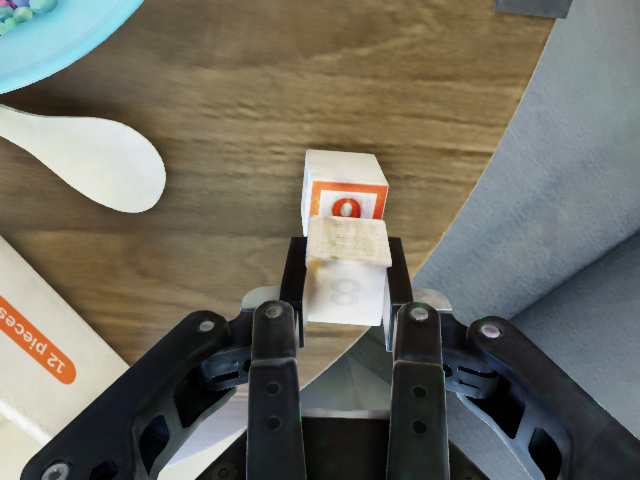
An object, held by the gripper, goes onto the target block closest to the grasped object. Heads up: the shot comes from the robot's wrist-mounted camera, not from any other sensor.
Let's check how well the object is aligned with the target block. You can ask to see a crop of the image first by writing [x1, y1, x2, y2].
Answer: [280, 120, 480, 320]
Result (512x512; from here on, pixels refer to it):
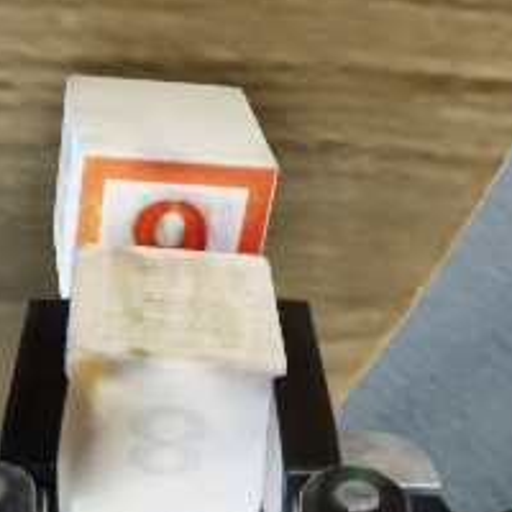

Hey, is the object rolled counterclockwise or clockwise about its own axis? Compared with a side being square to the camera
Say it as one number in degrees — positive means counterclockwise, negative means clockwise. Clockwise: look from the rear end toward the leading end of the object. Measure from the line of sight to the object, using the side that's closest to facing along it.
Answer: -6

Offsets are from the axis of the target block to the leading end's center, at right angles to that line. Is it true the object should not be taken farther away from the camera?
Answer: Yes

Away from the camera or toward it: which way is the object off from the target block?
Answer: away

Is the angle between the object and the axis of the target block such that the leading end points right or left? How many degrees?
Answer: 6 degrees right

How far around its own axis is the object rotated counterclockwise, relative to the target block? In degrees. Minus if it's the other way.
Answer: 2

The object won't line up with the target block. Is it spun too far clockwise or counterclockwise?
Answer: It's spun 2° too far counterclockwise.

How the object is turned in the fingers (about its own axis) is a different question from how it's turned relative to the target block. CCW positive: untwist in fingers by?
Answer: +5°

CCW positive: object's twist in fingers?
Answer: -5°
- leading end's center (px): (163, 325)
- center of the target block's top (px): (168, 247)
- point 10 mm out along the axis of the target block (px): (176, 281)
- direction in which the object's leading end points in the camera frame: [0.03, -0.55, 0.83]
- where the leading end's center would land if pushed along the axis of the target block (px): (161, 314)
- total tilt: 6 degrees
